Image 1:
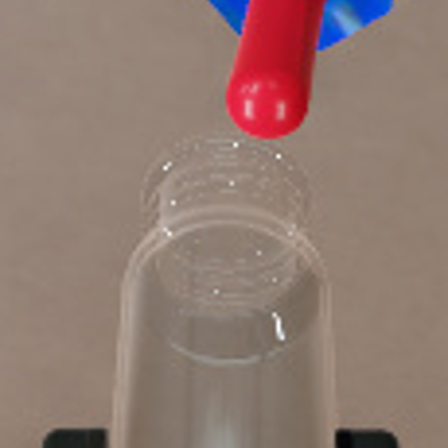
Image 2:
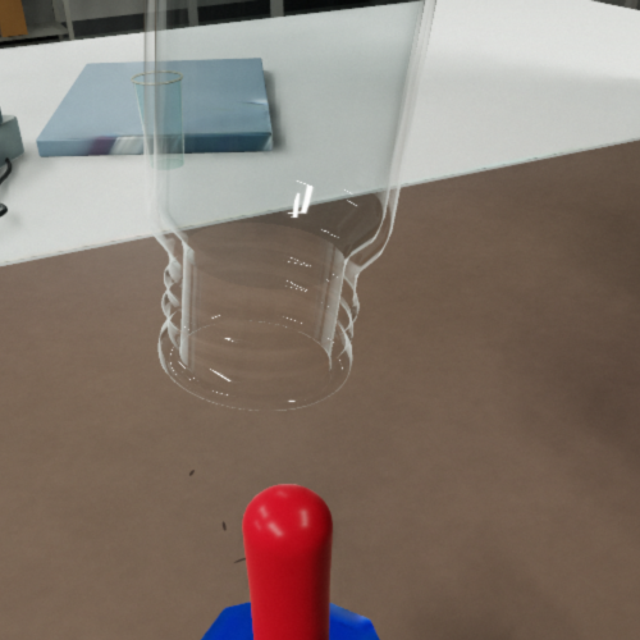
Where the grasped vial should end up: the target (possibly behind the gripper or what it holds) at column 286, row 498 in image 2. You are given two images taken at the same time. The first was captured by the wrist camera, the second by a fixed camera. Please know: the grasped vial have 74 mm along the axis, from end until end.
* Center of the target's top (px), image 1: (263, 119)
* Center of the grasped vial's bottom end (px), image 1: (227, 195)
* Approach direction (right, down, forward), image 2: [0.04, 0.80, 0.60]
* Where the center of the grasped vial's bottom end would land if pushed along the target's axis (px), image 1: (247, 101)
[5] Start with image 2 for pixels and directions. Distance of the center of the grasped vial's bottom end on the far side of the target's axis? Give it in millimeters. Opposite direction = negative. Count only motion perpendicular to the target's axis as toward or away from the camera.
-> 2.0
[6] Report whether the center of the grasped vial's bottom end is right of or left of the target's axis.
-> Left
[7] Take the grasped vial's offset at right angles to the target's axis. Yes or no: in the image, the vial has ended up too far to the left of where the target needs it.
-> Yes
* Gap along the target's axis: 21.3 mm
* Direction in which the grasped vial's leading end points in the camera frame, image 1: [-0.01, -0.78, 0.62]
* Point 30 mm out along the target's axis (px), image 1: (235, 255)
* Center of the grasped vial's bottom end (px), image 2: (254, 360)
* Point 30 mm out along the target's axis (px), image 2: (279, 304)
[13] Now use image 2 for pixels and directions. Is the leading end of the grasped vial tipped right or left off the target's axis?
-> Left
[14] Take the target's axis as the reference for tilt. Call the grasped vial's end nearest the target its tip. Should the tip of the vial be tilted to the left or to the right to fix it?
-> The tip should be tilted to the right.
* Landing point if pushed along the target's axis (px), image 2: (262, 489)
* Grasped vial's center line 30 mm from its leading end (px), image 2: (279, 103)
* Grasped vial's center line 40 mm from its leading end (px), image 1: (225, 417)
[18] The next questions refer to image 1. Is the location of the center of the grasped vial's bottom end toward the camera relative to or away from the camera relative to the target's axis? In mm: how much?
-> Toward, 2.6 mm
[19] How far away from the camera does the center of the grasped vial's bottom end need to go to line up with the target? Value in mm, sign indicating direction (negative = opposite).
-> 2.6
